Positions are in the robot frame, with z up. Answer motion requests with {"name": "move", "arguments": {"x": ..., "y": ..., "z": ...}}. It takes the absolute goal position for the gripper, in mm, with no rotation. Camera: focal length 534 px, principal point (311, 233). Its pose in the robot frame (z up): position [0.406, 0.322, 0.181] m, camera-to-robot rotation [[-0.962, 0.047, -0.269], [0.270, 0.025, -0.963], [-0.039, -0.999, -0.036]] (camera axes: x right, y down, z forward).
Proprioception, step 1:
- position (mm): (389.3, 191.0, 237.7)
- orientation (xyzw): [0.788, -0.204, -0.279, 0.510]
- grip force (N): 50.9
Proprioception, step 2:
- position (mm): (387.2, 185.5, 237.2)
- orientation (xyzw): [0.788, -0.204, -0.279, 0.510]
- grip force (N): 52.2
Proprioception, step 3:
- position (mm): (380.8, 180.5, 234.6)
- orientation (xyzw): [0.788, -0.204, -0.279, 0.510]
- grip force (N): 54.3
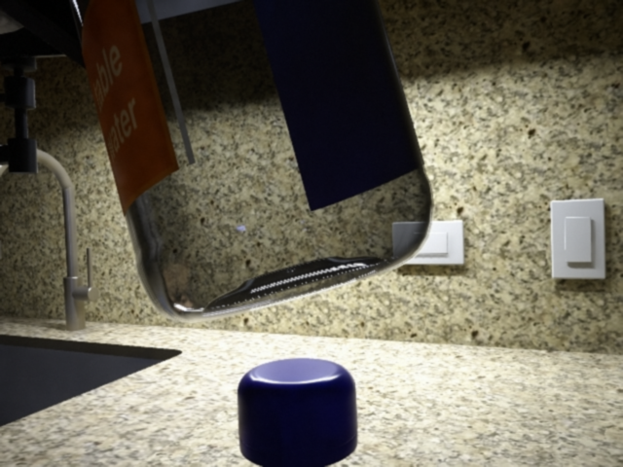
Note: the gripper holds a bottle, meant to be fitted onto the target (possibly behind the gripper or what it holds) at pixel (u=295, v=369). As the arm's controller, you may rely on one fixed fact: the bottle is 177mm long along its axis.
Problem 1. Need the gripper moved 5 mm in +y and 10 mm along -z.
{"name": "move", "arguments": {"x": 380.8, "y": 185.5, "z": 224.6}}
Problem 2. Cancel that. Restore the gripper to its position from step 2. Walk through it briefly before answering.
Now at (380.8, 180.5, 234.6)
Move by (6.4, 5.0, 2.6)
x: 380.8 + 6.4 = 387.2
y: 180.5 + 5.0 = 185.5
z: 234.6 + 2.6 = 237.2
Answer: {"name": "move", "arguments": {"x": 387.2, "y": 185.5, "z": 237.2}}
